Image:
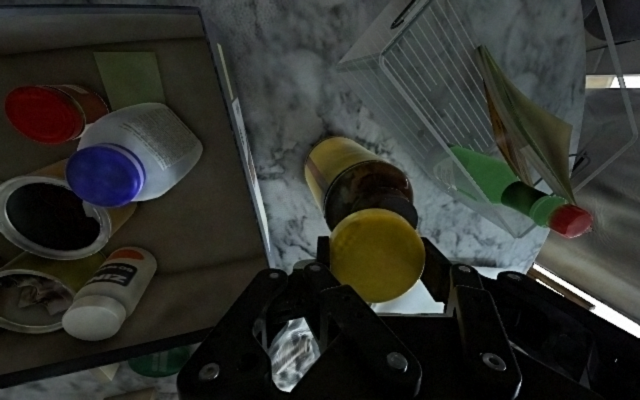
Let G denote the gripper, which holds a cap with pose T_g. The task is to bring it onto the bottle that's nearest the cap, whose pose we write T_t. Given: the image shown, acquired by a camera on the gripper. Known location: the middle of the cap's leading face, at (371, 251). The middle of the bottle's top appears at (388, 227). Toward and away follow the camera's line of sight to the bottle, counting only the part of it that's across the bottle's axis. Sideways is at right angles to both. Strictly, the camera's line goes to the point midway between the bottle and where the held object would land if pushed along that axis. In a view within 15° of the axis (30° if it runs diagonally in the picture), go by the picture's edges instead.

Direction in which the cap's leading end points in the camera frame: [0.03, -0.28, 0.96]
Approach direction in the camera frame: [-0.21, -0.41, 0.89]
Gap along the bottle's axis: 31 mm
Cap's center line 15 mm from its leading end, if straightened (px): (381, 266)
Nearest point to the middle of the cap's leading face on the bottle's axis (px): (408, 251)
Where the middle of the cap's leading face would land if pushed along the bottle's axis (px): (355, 226)
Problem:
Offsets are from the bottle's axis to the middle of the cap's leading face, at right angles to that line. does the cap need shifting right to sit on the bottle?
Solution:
yes
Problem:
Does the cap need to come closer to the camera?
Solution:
No.
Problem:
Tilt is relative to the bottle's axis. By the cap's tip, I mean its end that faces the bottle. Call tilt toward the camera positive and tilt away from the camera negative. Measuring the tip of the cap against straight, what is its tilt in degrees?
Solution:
-15°
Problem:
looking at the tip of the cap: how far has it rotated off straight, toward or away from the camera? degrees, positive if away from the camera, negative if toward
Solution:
+15°
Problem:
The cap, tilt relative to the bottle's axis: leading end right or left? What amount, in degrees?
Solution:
Right, 6°
